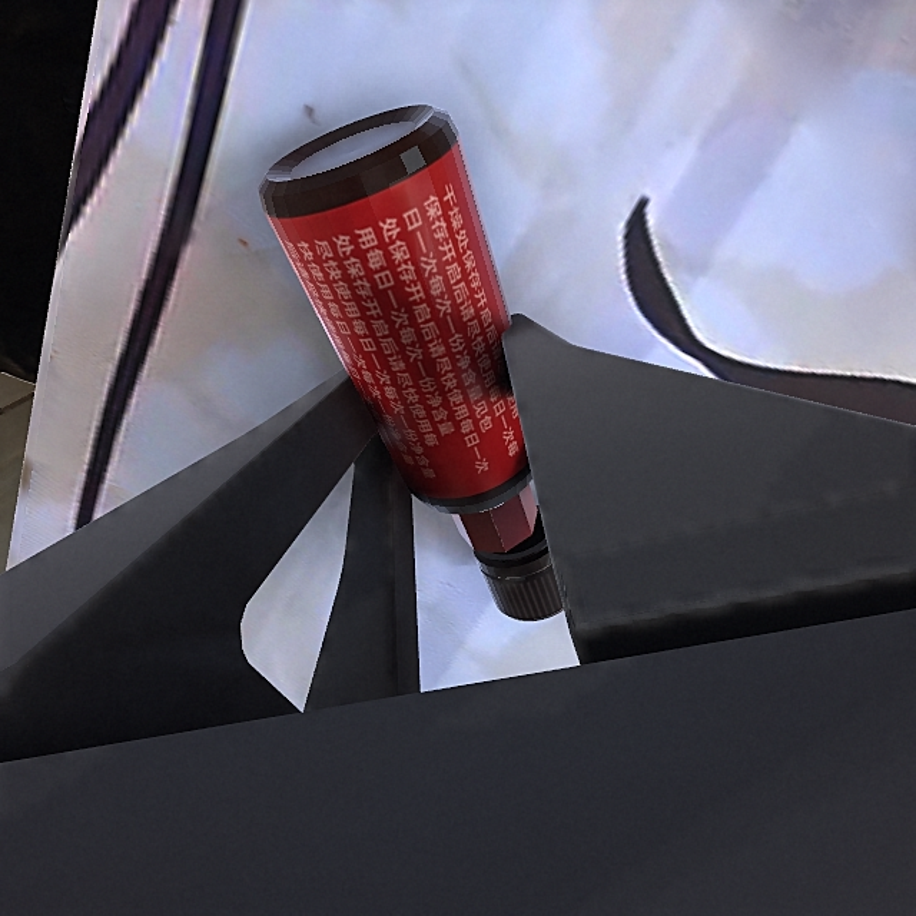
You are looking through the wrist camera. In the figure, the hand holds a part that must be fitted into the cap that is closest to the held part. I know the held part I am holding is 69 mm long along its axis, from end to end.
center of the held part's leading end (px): x=498, y=521
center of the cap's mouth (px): x=516, y=531
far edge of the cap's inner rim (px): x=509, y=513
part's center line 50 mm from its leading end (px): x=406, y=285
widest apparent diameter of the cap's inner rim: 74 px
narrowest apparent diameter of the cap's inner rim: 41 px
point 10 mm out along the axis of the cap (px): x=501, y=491
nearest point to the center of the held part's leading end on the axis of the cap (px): x=505, y=500
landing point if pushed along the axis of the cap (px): x=510, y=553
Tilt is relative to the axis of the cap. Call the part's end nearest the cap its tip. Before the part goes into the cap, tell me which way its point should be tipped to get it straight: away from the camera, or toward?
Toward
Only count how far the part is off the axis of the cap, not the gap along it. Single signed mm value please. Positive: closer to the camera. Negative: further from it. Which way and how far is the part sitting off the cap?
6.5
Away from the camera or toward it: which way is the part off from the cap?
toward
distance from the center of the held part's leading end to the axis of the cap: 7.0 mm
